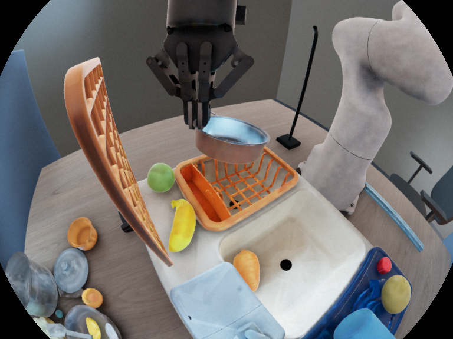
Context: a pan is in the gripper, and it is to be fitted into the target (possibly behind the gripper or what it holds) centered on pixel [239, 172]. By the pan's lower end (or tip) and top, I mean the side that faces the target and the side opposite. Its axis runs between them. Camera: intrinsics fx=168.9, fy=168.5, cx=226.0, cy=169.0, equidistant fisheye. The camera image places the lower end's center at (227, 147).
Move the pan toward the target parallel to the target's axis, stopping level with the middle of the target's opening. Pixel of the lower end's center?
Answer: (226, 164)
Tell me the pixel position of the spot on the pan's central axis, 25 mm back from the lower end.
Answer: (231, 130)
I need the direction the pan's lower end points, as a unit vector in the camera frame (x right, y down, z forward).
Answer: [-0.20, 0.83, 0.52]
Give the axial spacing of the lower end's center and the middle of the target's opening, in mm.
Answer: 29 mm
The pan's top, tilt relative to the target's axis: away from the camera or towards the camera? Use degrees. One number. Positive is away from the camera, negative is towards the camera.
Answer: +12
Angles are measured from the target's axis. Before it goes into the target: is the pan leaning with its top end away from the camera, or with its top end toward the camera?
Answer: away
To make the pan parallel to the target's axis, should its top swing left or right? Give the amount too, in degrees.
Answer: Left, 7°
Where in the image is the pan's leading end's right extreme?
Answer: (258, 155)
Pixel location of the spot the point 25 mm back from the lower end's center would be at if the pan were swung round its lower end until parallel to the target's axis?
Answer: (228, 131)
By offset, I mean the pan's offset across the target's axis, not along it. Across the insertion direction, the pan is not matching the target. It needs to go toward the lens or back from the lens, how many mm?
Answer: Toward the lens, 13 mm.
